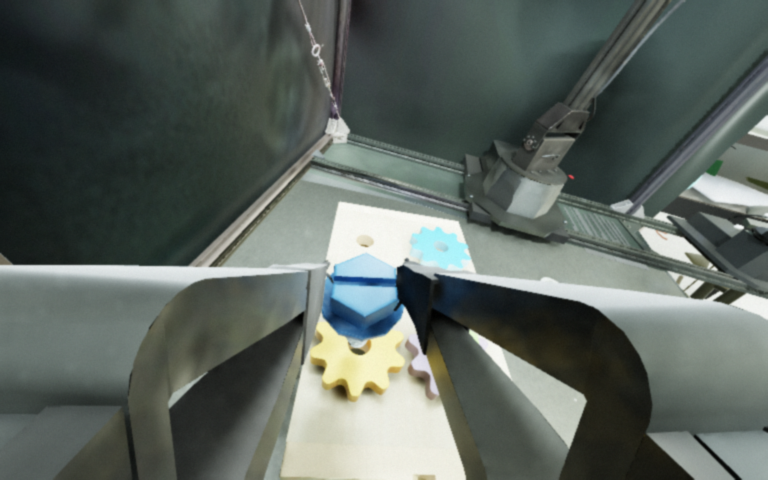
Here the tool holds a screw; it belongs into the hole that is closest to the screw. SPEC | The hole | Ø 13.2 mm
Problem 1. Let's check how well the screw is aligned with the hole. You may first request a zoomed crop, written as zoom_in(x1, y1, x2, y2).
zoom_in(300, 260, 430, 390)
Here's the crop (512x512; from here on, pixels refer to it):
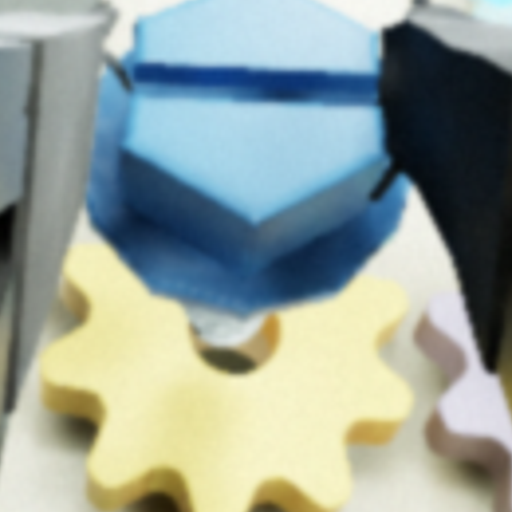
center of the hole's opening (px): (235, 328)
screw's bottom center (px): (226, 307)
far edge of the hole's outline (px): (246, 287)
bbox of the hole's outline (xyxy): [188, 285, 280, 374]
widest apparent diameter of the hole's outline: 92 px
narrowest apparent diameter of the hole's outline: 87 px
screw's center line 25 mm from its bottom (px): (239, 232)
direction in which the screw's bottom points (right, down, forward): [-0.13, 0.63, 0.77]
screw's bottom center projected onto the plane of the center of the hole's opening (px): (214, 352)

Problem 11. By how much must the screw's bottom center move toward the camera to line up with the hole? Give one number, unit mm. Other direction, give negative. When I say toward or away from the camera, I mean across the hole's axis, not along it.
-4

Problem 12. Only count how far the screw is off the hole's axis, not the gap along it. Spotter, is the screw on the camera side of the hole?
Yes

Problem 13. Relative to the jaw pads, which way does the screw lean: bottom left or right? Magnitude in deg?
left, 1°

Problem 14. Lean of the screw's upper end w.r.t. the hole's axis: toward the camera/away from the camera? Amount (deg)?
toward, 9°

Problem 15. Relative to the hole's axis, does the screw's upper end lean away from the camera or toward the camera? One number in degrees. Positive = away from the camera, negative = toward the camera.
-9

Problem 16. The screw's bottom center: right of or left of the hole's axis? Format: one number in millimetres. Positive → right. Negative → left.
-2

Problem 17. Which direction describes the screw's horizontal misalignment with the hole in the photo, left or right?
Left

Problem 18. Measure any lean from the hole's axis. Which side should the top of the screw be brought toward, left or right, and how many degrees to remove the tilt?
Right, 2°

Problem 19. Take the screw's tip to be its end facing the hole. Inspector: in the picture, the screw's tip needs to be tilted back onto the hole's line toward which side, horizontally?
Left
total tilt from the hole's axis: 9°
